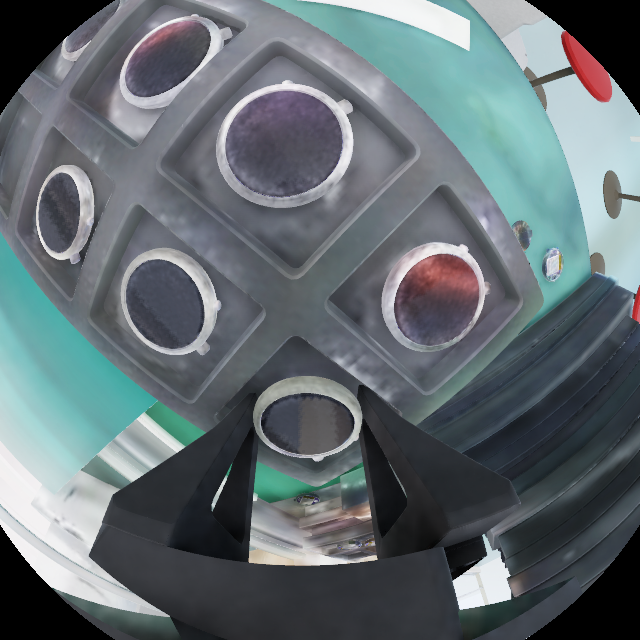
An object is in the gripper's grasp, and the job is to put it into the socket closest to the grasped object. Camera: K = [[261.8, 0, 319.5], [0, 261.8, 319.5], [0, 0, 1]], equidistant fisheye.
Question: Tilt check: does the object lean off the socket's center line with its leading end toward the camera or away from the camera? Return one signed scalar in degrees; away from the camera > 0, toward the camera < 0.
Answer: 0
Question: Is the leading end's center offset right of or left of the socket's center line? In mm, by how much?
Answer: right, 0.2 mm
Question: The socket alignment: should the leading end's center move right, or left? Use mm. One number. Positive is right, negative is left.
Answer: -0.2
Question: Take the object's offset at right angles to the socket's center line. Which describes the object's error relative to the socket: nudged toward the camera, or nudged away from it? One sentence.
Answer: It's nudged toward the camera.
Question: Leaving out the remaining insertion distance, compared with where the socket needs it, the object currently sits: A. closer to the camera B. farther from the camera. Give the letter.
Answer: A
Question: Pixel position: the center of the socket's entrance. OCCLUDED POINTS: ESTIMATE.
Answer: (307, 421)
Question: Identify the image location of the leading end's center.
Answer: (307, 414)
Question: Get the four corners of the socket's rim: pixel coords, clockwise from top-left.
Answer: (294, 331), (404, 415), (315, 474), (211, 419)
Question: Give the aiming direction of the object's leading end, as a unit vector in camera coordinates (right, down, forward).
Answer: [-0.03, -0.41, 0.91]
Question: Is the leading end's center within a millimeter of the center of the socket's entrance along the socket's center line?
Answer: yes
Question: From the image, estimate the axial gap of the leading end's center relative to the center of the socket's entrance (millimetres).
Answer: 0.8 mm
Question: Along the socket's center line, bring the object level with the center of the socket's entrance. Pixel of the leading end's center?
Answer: (307, 413)
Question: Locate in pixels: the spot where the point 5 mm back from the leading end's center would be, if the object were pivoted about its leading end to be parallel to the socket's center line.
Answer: (307, 423)
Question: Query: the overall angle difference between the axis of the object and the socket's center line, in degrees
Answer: 1°
